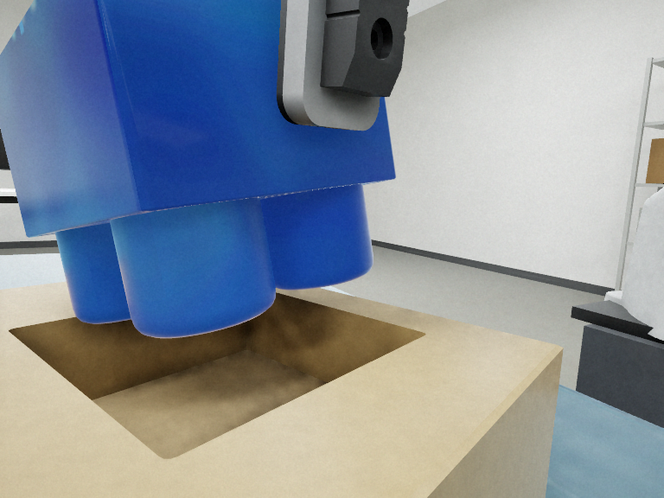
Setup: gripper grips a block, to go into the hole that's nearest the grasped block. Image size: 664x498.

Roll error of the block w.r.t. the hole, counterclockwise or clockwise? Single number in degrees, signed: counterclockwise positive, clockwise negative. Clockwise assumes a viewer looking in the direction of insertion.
-2
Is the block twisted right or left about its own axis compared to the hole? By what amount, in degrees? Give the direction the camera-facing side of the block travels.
2 deg left
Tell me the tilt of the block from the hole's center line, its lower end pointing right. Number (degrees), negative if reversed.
11
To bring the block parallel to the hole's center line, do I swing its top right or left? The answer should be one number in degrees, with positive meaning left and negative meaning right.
-11
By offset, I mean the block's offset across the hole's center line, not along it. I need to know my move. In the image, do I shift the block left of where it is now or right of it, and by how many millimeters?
Left of it, 1 mm
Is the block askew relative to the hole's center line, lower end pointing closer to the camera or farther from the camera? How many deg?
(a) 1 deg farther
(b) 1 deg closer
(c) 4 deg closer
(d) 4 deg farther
c
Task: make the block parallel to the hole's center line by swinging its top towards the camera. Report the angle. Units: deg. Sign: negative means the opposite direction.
4
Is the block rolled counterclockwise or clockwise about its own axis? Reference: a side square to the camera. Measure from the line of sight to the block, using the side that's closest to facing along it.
counterclockwise
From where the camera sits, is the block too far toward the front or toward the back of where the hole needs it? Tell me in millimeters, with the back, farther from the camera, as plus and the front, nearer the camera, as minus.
+8 mm
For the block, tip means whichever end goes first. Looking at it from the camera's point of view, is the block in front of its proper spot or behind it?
behind
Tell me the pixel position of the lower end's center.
(231, 294)
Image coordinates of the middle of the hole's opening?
(226, 331)
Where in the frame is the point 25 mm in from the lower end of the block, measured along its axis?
(212, 193)
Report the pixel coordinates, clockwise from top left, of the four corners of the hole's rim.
(6, 329), (248, 285), (428, 333), (165, 462)
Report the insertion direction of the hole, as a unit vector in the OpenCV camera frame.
[-0.04, 0.99, 0.14]
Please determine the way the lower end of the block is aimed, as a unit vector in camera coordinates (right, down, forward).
[0.16, 0.98, 0.11]
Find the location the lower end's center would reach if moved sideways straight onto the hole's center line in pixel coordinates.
(227, 303)
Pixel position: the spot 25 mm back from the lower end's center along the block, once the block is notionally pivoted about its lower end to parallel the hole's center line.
(232, 192)
